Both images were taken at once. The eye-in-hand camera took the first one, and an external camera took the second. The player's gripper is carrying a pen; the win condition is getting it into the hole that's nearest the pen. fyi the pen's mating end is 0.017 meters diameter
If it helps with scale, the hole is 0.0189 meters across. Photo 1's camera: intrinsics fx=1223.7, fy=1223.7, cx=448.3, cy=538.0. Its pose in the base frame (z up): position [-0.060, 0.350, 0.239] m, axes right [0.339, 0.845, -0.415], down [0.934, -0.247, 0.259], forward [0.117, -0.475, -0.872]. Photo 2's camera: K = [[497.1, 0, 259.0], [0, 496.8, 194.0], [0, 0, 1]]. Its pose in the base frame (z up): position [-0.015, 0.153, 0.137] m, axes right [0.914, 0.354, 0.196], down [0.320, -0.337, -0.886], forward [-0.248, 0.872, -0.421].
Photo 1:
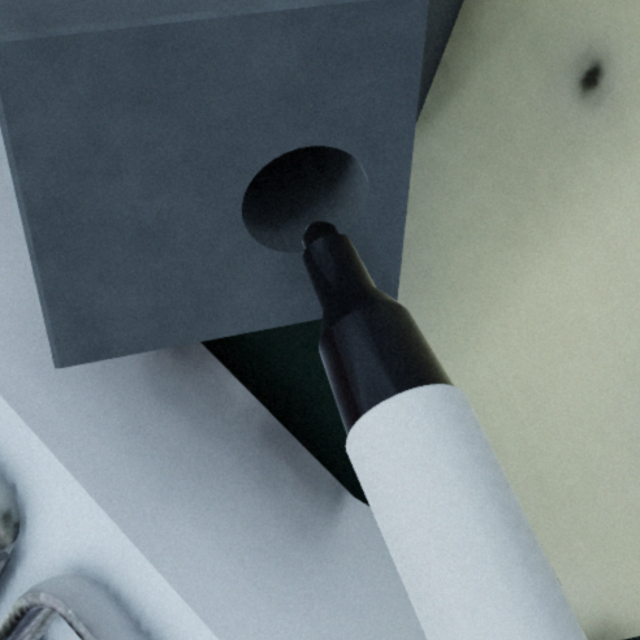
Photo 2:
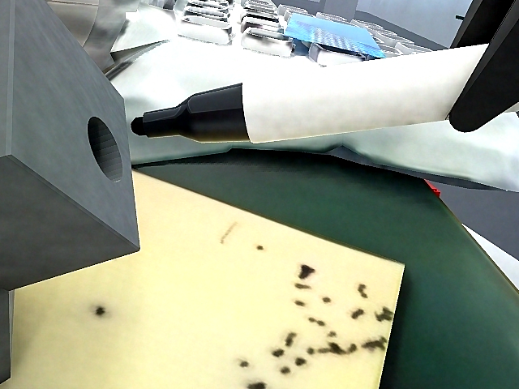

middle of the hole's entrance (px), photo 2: x=106, y=149
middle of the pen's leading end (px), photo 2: x=131, y=127
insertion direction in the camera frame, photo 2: [-0.95, 0.30, 0.11]
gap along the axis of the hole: 8.6 mm
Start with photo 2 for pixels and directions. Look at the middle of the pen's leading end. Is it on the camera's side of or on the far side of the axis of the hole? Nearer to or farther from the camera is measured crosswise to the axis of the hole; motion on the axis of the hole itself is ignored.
far side
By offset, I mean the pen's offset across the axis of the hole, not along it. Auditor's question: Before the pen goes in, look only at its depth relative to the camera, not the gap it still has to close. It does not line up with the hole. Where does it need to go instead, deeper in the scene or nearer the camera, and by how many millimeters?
Nearer the camera, 1.0 mm
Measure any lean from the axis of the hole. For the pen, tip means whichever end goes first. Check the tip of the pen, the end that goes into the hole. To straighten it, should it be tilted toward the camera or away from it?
Toward the camera
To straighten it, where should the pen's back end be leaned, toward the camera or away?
It should be leaned away from the camera.
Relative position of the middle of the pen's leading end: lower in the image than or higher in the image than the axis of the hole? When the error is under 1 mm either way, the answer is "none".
higher
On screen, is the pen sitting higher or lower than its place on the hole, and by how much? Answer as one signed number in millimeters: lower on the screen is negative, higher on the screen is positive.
+3.5 mm
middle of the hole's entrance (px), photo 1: x=306, y=201
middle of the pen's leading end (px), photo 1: x=314, y=224
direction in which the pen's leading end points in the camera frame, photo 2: [-0.99, 0.11, 0.13]
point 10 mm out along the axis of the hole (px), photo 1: x=327, y=248
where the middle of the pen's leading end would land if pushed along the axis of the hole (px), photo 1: x=296, y=184
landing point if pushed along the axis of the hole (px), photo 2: x=102, y=137
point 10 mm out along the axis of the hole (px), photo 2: x=139, y=138
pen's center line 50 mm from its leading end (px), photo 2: x=314, y=102
